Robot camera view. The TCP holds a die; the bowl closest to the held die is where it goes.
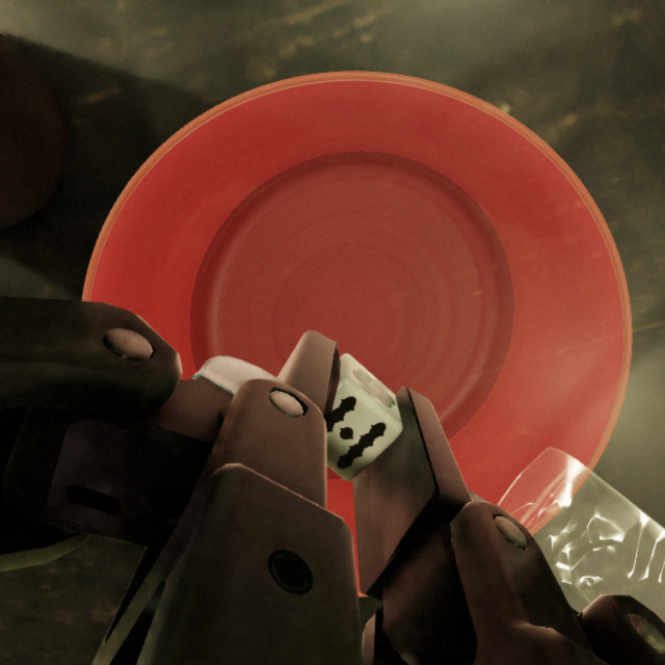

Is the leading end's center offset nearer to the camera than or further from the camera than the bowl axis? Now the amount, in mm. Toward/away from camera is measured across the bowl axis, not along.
6.3 mm further
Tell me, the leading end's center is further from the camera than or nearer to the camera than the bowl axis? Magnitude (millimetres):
6.3 mm further
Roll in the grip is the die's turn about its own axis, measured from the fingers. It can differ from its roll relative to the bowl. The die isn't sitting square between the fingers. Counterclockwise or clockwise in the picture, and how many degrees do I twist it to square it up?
Counterclockwise, 11°
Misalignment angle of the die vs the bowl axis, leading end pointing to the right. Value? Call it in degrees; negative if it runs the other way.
-1
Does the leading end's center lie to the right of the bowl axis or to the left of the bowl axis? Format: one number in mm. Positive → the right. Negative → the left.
-0.2
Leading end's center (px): (347, 398)
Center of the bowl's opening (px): (349, 368)
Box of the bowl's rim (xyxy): [87, 80, 623, 591]
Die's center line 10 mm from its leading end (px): (348, 419)
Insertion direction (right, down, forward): [0.04, -0.24, 0.97]
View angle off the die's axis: 23°
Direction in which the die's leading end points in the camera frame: [0.02, -0.27, 0.96]
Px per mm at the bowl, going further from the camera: 4.4
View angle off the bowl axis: 18°
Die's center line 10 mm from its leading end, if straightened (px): (347, 417)
